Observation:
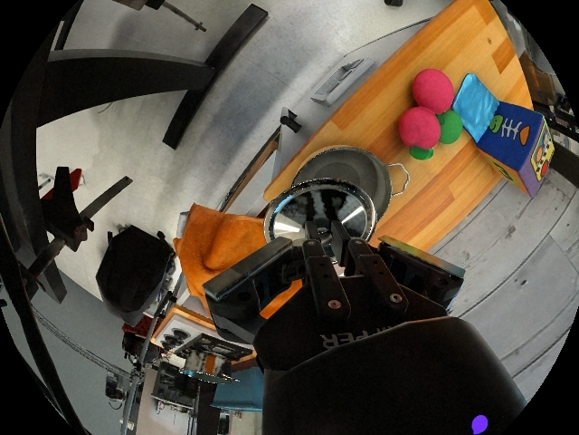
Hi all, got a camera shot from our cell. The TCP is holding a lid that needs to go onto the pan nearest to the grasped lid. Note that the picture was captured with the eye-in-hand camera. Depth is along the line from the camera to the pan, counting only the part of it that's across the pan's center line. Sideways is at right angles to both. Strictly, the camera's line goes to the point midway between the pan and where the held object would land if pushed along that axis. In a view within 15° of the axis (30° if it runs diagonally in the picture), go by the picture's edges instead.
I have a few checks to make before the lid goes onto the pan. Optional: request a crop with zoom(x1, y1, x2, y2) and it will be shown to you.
zoom(200, 60, 500, 360)
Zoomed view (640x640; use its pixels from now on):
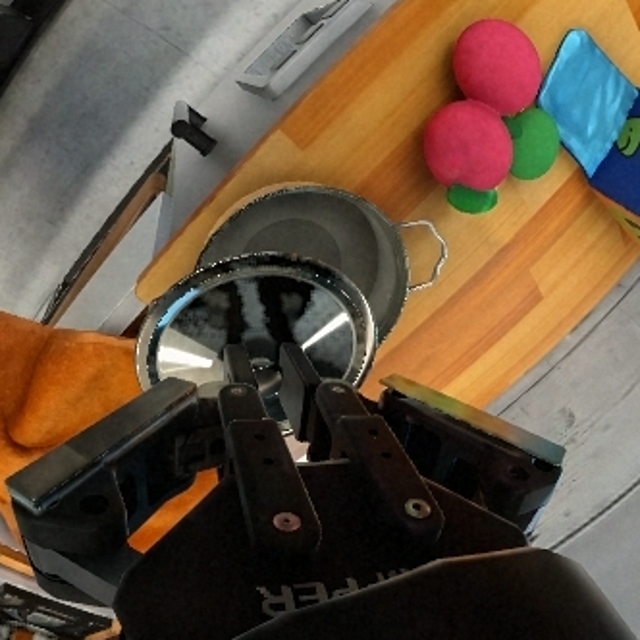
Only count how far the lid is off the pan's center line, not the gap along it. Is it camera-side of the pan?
No.
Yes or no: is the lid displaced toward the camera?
No
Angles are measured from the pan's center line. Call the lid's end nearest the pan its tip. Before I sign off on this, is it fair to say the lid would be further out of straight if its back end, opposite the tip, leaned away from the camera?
Yes
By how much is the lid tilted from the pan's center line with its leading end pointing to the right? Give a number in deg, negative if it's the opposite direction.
1
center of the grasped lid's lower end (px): [258, 360]
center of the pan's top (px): [305, 298]
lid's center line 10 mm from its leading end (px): [261, 377]
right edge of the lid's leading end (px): [374, 323]
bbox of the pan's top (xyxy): [189, 185, 409, 386]
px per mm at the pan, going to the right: 2.3
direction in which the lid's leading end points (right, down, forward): [-0.01, -0.61, 0.79]
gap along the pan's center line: 21.7 mm
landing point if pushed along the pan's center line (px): [251, 330]
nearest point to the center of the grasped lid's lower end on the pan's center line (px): [317, 326]
